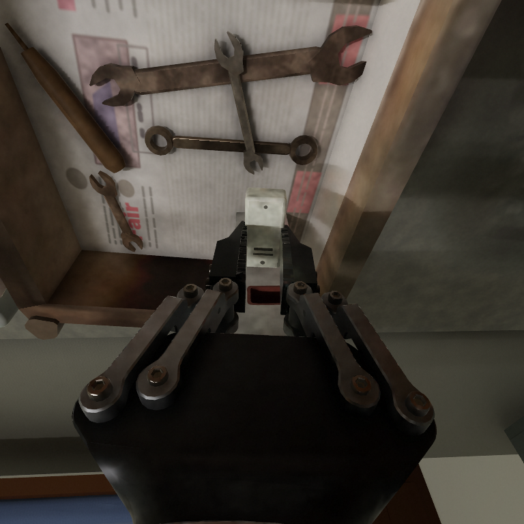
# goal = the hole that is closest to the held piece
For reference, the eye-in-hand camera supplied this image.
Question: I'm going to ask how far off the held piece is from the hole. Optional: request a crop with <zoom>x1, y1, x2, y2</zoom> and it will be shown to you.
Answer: <zoom>160, 160, 350, 350</zoom>
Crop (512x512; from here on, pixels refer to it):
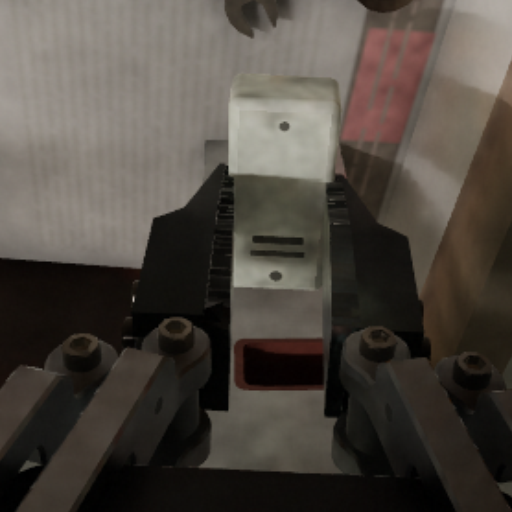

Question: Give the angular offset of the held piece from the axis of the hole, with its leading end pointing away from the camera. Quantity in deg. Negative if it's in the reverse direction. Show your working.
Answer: Leading end at [275, 273]
30 mm back along its center line: [281, 164]
If it were straight, that would be at [280, 165]
The difference has a component of 0.8 px away from the camera
At about 2.6 px/mm, that's 0.8 / 2.6 = 0.3 mm
Its rear end leans asin(0.3 / 30) = 1° that way, so its leading end points toward the camera
Answer: -1

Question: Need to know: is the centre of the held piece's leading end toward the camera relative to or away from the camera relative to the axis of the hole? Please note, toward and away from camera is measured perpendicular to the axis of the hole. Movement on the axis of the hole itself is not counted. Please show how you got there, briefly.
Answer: Leading end at [275, 273], hole at [290, 363]
Gap along the axis ≈ 23.6 mm
Pushed straight in, it lands at [271, 345]
Its miss has a component of 17.1 px away from the camera
Scale that way ≈ 2.89 px/mm
Offset = 17.1 / 2.89 = 5.9 mm
Answer: Away
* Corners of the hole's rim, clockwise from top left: [242, 342], [334, 341], [340, 385], [244, 386]
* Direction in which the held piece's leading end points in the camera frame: [-0.04, 0.77, 0.64]
